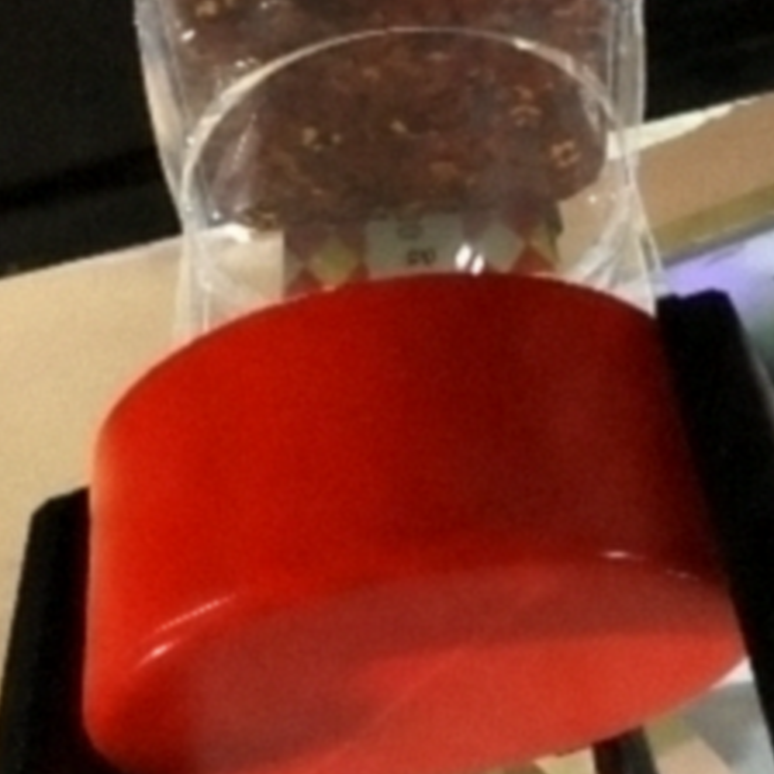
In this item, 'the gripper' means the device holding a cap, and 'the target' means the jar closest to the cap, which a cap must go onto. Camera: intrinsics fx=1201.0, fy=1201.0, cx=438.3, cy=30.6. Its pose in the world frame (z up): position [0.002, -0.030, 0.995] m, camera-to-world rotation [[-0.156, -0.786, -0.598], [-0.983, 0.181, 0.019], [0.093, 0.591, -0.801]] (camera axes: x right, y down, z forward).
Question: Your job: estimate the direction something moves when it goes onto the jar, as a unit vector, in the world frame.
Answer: [0.00, 0.00, -1.00]

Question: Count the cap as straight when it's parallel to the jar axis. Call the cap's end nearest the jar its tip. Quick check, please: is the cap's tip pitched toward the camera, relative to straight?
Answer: Yes

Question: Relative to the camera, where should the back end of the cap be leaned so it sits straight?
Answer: Toward the camera

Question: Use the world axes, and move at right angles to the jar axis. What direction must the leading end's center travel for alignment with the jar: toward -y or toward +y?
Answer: -y

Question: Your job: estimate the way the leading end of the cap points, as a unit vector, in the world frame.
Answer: [0.16, 0.03, -0.99]

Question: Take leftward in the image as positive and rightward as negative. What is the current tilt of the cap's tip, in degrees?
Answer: 3°

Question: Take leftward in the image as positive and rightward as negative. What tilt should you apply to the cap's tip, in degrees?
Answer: -3°

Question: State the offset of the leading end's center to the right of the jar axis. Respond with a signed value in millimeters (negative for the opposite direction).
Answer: -3.0

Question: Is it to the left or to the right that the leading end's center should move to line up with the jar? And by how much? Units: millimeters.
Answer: Right, 3.0 mm

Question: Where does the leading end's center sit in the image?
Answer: [403, 442]

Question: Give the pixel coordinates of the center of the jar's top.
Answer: [428, 367]

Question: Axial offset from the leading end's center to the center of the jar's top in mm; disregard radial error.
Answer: 8.5 mm

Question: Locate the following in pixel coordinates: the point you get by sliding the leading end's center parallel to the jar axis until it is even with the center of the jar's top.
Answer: [397, 367]
